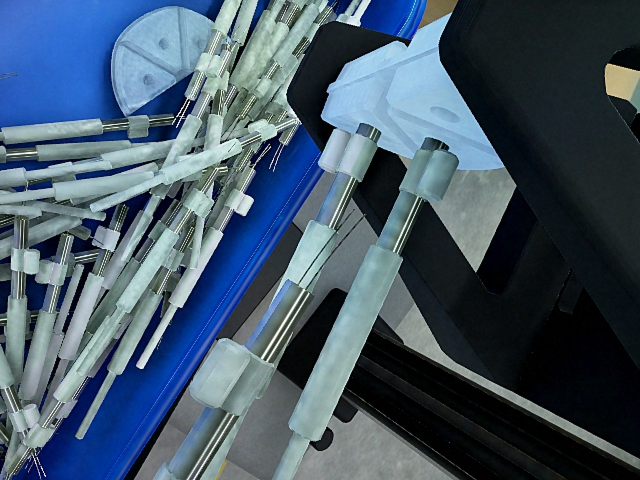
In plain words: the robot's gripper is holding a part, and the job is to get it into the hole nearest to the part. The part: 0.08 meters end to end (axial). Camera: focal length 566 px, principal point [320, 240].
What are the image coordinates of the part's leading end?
[359, 211]
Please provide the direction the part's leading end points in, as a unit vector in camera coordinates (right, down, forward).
[0.54, -0.84, 0.07]
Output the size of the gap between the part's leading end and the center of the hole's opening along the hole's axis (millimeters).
15.1 mm
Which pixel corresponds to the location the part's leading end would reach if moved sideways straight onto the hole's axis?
[390, 231]
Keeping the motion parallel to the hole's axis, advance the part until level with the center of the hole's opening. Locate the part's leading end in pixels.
[419, 83]
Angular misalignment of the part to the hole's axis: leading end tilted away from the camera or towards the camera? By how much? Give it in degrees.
Away, 1.3 degrees
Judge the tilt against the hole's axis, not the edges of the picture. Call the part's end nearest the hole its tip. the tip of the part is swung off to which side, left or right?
right
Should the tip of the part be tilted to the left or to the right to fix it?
The tip should be tilted to the left.
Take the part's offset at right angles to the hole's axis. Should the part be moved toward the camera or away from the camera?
away from the camera
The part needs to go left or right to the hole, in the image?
Right
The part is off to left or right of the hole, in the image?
Left
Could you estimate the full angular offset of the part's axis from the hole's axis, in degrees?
7.4 degrees
